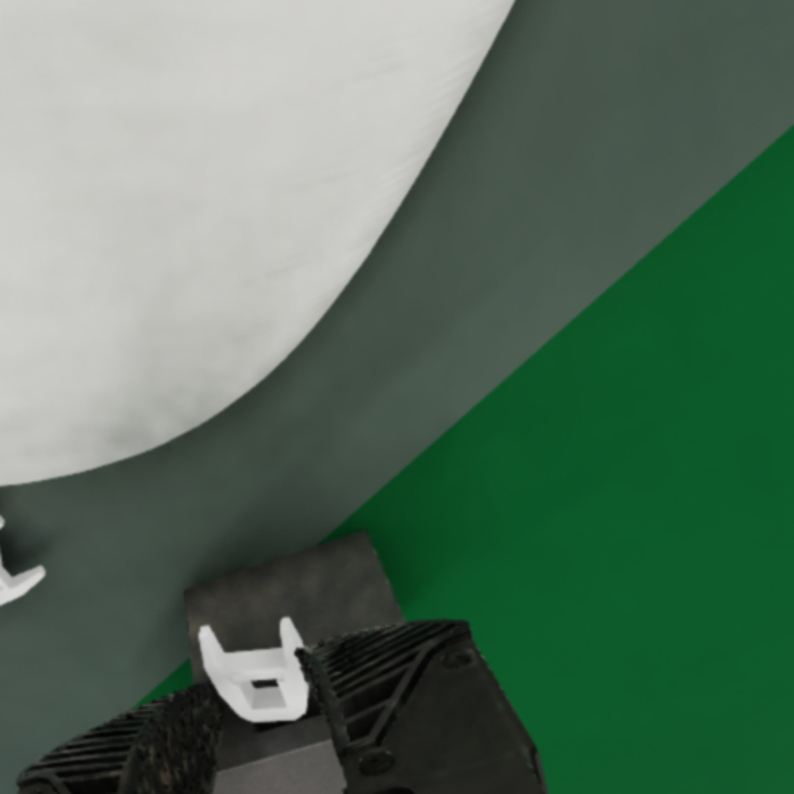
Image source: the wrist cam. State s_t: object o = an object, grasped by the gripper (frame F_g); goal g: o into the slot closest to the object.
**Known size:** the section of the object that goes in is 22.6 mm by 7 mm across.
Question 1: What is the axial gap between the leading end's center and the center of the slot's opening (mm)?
1.5 mm
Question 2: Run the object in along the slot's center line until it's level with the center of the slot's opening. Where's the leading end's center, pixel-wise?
[277, 715]
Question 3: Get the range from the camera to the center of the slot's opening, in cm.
18.7 cm
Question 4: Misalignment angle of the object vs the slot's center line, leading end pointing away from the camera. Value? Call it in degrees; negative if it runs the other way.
4
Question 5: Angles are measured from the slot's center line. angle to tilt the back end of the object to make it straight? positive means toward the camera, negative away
-4°
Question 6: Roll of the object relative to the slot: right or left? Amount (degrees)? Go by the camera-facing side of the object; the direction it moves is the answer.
left, 17 deg
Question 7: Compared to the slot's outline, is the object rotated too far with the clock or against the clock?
with
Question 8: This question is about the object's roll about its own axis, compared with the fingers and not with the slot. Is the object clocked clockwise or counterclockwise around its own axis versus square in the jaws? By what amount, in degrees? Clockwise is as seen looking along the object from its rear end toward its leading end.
clockwise, 16 deg
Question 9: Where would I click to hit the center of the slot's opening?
[296, 707]
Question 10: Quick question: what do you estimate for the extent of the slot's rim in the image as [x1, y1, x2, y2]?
[246, 679, 349, 735]
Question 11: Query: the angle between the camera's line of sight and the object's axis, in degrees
40 deg
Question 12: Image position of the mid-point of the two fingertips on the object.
[254, 663]
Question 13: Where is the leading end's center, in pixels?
[276, 711]
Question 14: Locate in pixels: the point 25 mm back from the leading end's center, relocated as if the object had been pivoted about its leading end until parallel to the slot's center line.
[247, 641]
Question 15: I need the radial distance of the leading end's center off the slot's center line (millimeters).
5.1 mm
